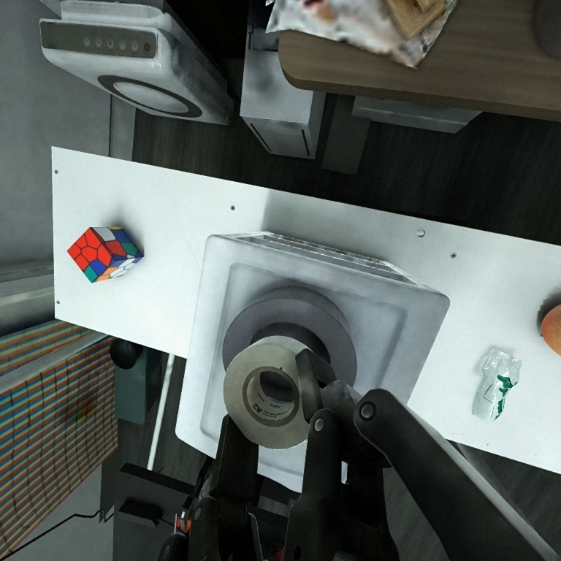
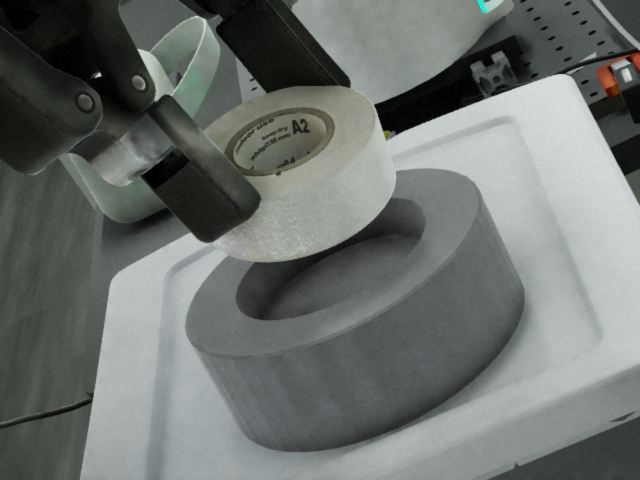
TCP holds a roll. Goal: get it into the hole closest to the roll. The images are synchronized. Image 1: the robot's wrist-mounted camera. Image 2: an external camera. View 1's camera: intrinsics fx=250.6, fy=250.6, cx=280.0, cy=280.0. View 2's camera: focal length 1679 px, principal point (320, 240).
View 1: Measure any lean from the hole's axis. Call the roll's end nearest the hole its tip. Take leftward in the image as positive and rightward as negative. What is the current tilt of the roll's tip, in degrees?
-8°
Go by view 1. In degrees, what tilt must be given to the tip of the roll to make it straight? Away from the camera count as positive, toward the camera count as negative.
-10°
